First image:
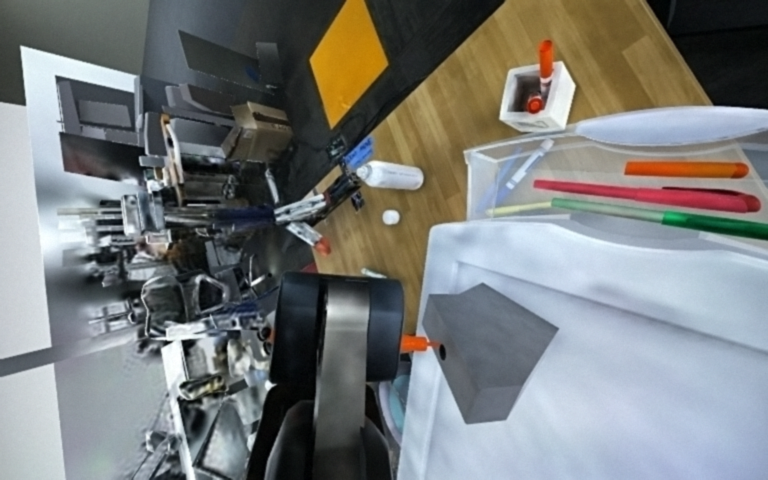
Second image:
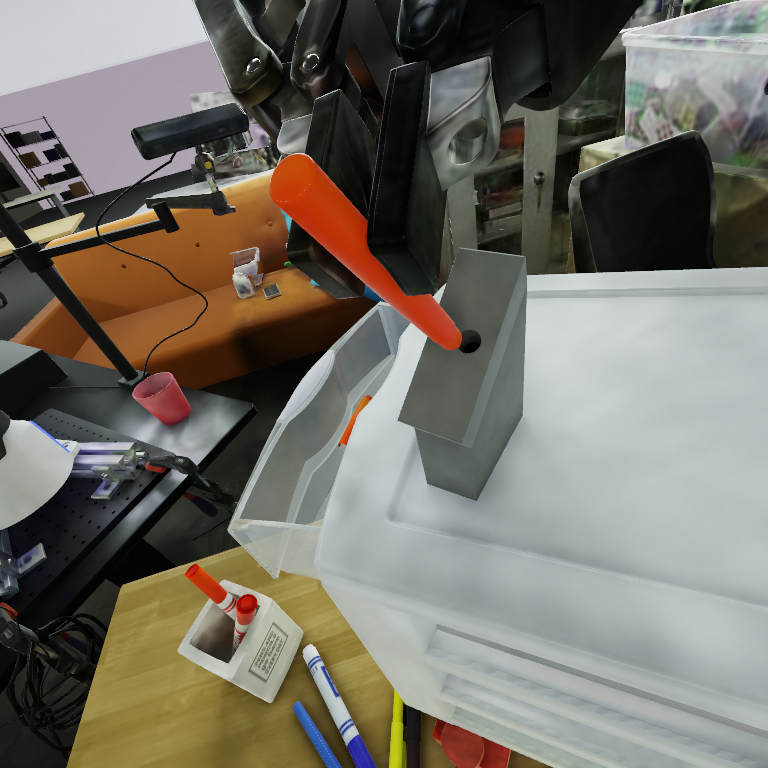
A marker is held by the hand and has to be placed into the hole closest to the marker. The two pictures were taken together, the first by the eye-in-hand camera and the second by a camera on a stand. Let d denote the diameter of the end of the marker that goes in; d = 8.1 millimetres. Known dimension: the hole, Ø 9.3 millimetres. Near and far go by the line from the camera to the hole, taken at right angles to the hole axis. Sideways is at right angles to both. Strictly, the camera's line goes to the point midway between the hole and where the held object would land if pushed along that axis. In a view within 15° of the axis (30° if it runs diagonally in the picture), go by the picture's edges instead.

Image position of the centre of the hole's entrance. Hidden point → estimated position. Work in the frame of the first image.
[442, 352]
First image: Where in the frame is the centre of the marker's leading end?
[439, 344]
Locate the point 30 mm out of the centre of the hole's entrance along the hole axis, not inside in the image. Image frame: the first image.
[394, 354]
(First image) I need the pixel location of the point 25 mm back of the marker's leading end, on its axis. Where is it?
[400, 342]
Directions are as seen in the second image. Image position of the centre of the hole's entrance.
[468, 341]
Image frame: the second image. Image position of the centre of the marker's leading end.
[457, 345]
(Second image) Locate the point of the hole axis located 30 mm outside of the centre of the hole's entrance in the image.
[452, 309]
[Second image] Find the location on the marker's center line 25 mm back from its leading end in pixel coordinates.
[437, 325]
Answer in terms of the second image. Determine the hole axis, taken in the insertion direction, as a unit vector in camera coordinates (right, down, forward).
[0.36, 0.23, 0.90]
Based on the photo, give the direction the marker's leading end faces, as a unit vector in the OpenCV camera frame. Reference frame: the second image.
[0.42, 0.16, 0.89]
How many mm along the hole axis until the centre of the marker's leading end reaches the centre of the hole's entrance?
1 mm
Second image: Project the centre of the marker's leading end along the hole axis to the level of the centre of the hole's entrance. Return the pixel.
[458, 346]
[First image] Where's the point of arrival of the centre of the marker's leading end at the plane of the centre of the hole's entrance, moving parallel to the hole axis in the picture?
[441, 344]
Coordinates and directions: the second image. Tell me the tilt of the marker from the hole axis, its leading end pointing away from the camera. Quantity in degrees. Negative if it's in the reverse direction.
+1
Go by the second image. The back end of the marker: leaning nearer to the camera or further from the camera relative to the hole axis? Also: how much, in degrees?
1° nearer
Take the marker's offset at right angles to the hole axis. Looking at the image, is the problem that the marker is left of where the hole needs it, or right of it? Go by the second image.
It's left of it.
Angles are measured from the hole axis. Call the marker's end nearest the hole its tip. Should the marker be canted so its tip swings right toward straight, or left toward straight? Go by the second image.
Left
